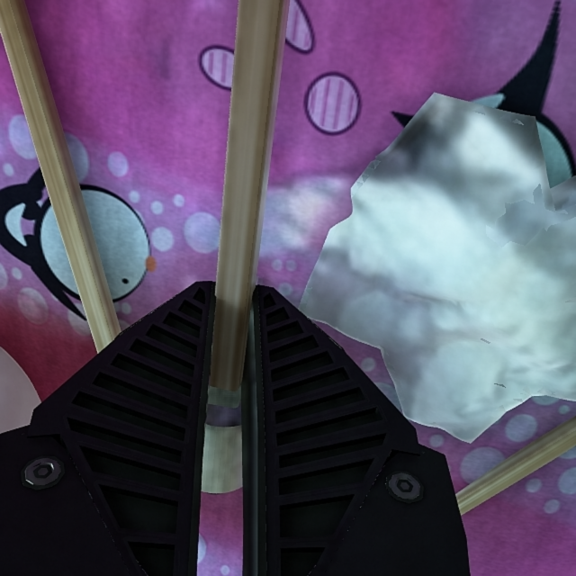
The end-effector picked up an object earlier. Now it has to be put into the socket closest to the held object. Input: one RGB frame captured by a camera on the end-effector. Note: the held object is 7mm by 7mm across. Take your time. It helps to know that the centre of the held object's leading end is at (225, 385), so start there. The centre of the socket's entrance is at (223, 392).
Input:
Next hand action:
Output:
Roll the object 5° counterclockwise, as seen from its rear end. Then slide it straight in.
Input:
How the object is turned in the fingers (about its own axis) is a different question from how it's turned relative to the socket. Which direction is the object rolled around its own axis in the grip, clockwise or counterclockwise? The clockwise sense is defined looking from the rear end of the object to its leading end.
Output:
clockwise
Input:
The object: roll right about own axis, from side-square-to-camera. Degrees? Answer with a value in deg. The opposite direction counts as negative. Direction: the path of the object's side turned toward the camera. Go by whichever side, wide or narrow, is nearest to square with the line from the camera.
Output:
-12
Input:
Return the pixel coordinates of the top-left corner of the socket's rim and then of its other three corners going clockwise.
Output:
(209, 377), (244, 383), (238, 409), (201, 402)
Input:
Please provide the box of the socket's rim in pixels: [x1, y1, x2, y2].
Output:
[201, 377, 244, 409]
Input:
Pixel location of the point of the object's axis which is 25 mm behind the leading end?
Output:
(235, 294)
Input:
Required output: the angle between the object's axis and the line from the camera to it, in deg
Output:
46
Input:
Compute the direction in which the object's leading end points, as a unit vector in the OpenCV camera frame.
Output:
[-0.13, 0.81, 0.57]
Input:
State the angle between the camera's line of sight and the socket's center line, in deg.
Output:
46
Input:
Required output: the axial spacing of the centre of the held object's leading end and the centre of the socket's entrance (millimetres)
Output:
2.3
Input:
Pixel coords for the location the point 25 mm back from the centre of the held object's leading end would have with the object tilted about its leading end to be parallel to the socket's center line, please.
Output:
(235, 294)
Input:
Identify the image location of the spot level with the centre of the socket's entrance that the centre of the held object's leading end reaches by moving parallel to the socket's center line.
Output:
(225, 392)
